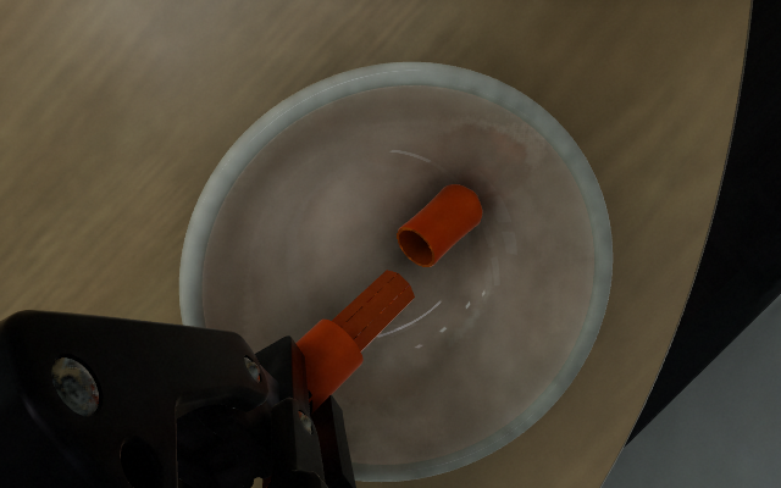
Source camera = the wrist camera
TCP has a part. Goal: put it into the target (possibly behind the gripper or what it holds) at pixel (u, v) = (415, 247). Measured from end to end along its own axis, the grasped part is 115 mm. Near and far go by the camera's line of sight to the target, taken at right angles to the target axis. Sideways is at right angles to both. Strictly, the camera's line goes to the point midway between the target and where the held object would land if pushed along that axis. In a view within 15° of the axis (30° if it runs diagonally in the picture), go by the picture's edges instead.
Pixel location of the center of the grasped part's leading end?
(398, 286)
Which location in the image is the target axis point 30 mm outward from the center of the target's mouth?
(356, 301)
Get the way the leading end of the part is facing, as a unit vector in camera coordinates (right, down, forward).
[0.64, -0.57, 0.51]
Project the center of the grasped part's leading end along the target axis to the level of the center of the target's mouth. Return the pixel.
(432, 253)
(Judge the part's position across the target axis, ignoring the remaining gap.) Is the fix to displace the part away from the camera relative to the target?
Yes
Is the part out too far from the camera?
No
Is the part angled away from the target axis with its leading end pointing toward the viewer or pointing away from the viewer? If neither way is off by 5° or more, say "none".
none
